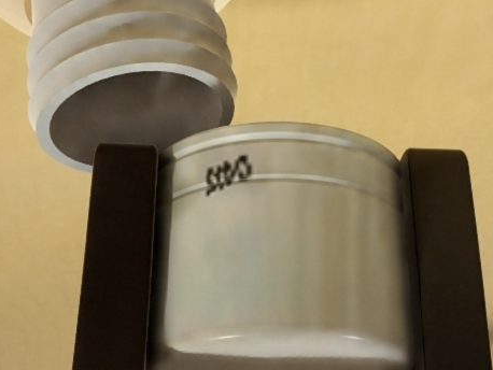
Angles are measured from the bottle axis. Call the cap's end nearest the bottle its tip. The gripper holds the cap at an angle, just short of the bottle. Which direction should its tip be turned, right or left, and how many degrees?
Left, 11 degrees
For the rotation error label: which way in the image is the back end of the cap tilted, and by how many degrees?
Left, 11°
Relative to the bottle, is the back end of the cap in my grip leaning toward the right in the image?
No
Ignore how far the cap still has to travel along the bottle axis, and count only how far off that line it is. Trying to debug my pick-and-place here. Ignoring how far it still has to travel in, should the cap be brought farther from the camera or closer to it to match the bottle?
Closer
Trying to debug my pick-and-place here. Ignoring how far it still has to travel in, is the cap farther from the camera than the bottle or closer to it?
Farther
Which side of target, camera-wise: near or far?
Far.
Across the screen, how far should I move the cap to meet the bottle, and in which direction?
16.0 mm to the left
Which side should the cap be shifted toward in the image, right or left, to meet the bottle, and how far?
Left, 16.0 mm
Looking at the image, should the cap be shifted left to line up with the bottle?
Yes
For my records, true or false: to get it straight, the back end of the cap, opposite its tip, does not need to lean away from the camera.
True
